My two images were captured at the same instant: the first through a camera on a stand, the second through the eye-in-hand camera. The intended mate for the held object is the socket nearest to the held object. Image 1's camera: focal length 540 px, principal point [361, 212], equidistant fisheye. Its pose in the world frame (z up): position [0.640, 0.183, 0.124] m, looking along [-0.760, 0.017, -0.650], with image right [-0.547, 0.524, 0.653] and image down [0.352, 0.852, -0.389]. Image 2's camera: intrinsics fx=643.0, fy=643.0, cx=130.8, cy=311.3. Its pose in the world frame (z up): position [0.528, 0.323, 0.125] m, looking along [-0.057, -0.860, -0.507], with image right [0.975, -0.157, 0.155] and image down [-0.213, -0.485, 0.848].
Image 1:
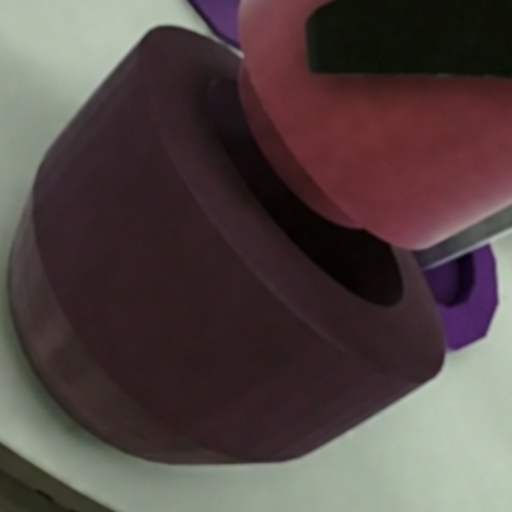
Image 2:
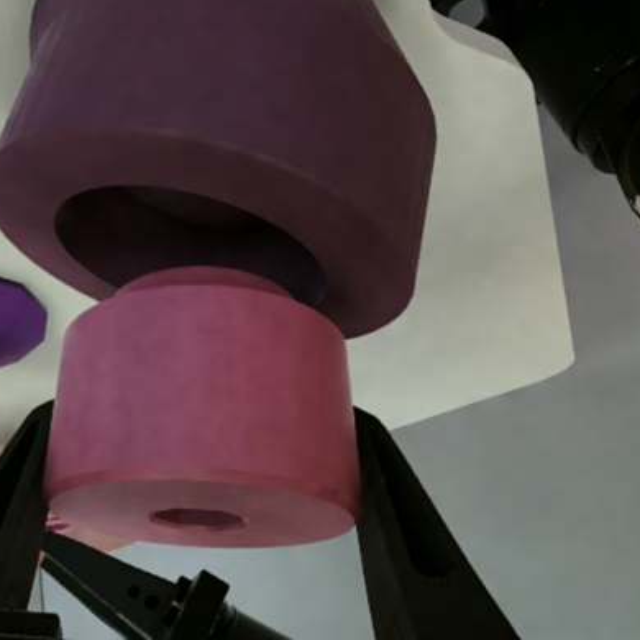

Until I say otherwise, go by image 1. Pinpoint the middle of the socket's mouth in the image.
[313, 186]
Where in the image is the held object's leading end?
[317, 133]
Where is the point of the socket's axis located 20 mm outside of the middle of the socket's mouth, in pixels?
[370, 138]
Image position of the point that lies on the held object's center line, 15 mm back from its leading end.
[362, 101]
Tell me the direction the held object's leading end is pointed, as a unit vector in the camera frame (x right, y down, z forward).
[-0.77, 0.45, 0.46]
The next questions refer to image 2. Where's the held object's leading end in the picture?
[202, 317]
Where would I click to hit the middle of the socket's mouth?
[185, 264]
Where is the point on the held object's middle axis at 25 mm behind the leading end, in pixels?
[200, 400]
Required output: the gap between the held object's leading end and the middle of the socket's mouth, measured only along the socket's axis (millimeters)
11.3 mm
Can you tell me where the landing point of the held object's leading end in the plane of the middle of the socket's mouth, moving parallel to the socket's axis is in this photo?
[211, 282]
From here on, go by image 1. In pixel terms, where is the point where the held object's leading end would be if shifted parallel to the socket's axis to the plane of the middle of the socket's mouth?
[284, 161]
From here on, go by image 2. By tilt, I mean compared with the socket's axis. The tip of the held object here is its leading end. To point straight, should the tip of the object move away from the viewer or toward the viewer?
toward
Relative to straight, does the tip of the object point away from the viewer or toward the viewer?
away
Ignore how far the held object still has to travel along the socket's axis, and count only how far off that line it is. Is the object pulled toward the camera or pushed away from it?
pushed
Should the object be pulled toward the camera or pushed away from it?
pulled
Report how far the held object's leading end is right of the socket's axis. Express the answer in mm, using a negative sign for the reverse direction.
+8.6
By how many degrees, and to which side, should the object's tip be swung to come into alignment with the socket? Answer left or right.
11.7 degrees, right
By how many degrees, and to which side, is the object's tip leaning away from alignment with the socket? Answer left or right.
11.7 degrees, left
